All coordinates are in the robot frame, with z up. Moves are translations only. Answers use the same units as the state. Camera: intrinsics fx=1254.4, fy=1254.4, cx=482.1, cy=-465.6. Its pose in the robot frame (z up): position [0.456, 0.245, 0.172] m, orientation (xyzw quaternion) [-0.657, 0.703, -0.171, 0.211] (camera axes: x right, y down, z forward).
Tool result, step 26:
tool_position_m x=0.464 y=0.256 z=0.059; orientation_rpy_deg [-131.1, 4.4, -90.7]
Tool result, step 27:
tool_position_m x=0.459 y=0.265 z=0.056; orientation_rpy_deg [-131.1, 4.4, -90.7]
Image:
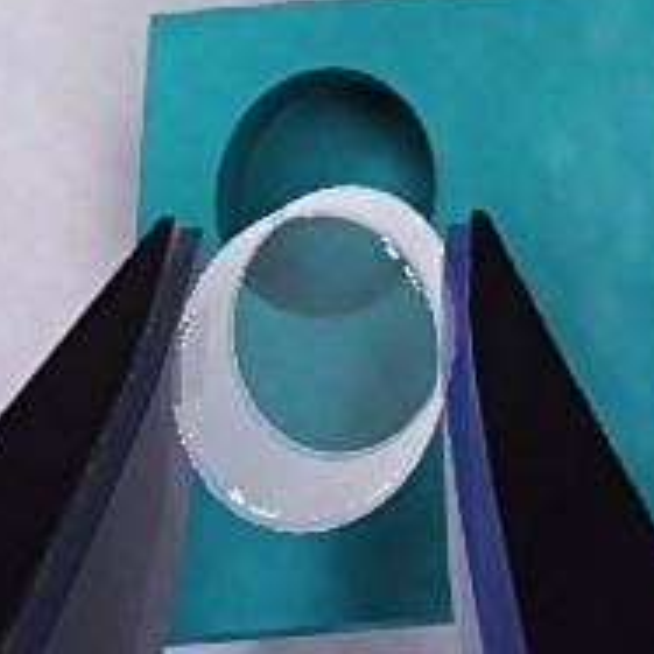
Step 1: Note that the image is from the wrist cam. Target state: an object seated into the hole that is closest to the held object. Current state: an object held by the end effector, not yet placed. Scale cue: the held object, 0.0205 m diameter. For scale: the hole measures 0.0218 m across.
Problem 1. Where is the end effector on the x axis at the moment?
0.459 m
